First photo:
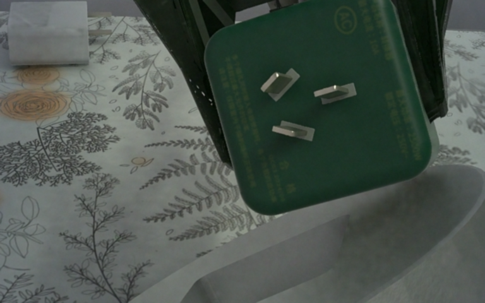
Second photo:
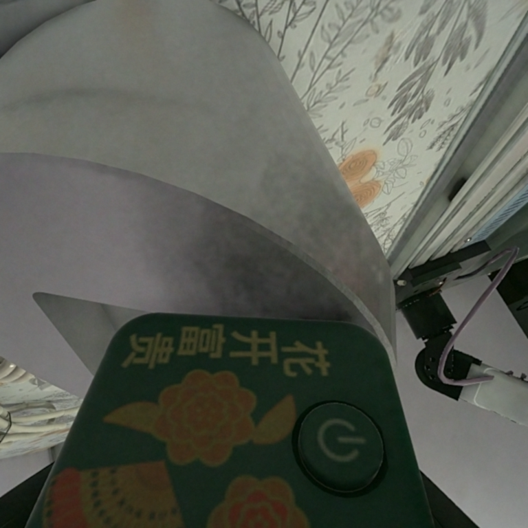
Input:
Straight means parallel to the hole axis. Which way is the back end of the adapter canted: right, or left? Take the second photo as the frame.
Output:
It's canted right.
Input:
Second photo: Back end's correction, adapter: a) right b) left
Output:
b
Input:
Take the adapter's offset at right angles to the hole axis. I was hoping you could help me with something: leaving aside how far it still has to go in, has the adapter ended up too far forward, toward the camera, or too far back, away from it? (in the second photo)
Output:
forward
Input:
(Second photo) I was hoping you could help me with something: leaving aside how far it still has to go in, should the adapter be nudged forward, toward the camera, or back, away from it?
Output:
back
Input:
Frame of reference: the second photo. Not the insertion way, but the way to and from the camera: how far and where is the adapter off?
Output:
25.4 mm too close to the camera
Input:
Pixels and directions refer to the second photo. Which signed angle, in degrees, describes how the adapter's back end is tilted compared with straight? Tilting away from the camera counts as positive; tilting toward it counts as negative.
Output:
-12°
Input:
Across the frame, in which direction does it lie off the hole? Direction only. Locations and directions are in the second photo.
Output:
right
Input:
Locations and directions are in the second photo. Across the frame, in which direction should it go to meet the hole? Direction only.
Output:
left
